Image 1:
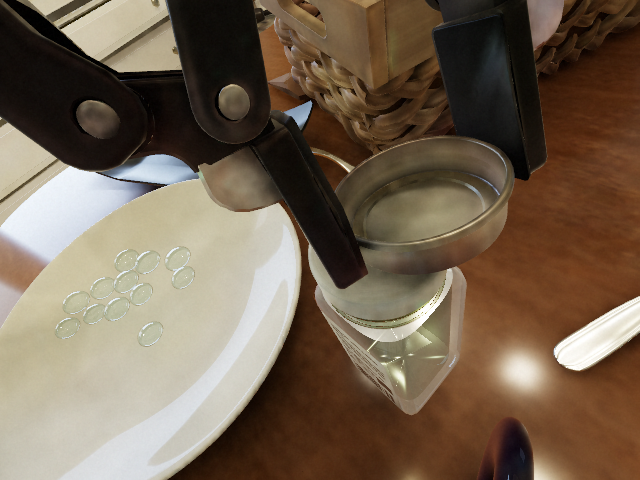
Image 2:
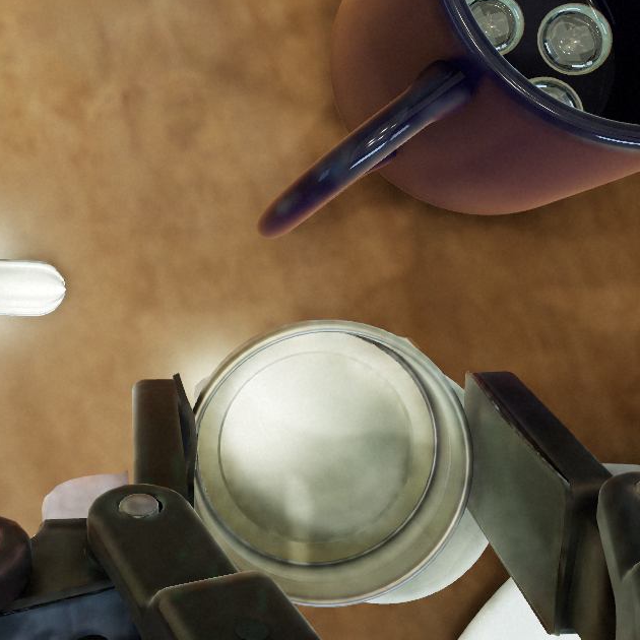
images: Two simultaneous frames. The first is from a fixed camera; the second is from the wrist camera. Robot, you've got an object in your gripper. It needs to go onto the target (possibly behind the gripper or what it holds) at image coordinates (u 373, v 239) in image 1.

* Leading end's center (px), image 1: (420, 217)
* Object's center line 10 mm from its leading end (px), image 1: (413, 187)
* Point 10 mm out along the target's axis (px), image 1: (367, 216)
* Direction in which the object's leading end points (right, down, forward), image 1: [0.36, 0.71, 0.61]
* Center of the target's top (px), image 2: (383, 479)
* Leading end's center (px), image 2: (314, 445)
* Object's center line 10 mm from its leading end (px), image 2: (326, 464)
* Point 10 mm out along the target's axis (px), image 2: (399, 486)
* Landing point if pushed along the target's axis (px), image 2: (307, 442)
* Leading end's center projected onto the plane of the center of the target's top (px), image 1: (422, 230)

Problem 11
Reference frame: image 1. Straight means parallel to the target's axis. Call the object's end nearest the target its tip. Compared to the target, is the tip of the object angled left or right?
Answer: Right.

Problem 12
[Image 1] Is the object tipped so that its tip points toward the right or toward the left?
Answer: Its tip points toward the right.

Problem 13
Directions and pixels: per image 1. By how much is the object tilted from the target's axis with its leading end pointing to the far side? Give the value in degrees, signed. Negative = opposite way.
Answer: -10

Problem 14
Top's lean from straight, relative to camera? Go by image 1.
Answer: 10° away from the camera.

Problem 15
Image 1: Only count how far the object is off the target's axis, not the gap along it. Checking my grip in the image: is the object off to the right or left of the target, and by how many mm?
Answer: Right, 14 mm

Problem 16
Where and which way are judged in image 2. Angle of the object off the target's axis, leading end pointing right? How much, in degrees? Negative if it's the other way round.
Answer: 0

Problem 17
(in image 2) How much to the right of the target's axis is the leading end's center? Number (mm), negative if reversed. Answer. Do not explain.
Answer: -12

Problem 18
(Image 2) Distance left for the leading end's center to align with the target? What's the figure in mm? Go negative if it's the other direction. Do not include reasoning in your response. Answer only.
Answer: -12

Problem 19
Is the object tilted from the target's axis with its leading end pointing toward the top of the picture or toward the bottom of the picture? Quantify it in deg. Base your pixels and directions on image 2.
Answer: Up, 11°
